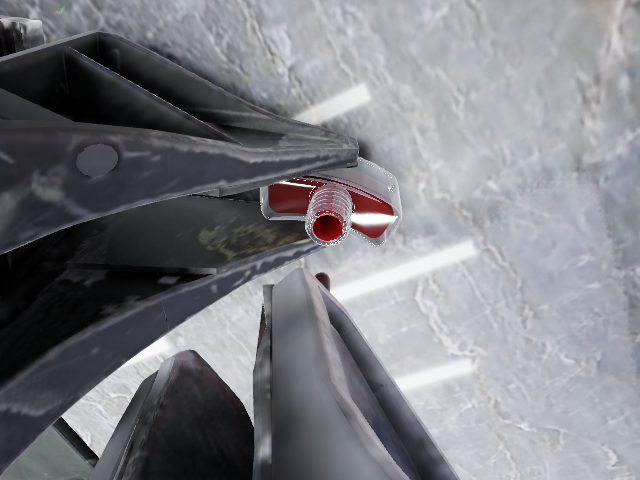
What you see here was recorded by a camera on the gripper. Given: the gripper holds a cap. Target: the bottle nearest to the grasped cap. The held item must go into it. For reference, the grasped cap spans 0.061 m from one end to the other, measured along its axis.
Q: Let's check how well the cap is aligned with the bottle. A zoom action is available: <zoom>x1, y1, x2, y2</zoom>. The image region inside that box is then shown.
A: <zoom>260, 190, 380, 310</zoom>
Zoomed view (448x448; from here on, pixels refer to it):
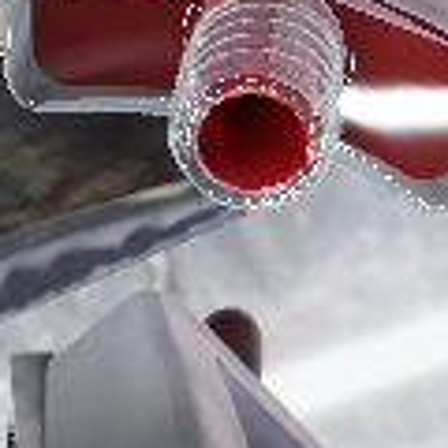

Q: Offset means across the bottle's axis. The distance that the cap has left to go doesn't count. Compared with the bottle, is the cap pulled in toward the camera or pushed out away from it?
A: Pushed out

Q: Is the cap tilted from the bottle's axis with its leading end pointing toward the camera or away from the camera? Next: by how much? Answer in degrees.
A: Hard to tell from this view: probably between 6 deg toward and 28 deg away. A closer look or another angle would help.

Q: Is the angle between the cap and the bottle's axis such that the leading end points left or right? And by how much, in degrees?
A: Hard to tell from this view: probably between 18 deg left and 16 deg right. A closer look or another angle would help.

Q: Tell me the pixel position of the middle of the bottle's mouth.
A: [252, 143]

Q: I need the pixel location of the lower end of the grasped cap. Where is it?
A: [229, 329]

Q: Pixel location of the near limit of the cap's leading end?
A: [233, 300]

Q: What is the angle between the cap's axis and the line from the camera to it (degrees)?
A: 32

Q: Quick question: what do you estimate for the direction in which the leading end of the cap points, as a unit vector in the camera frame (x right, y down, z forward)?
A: [-0.02, -0.46, 0.89]

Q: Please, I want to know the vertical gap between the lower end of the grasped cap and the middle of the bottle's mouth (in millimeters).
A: 20

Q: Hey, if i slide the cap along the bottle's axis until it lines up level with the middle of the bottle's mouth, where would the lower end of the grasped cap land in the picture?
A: [251, 168]
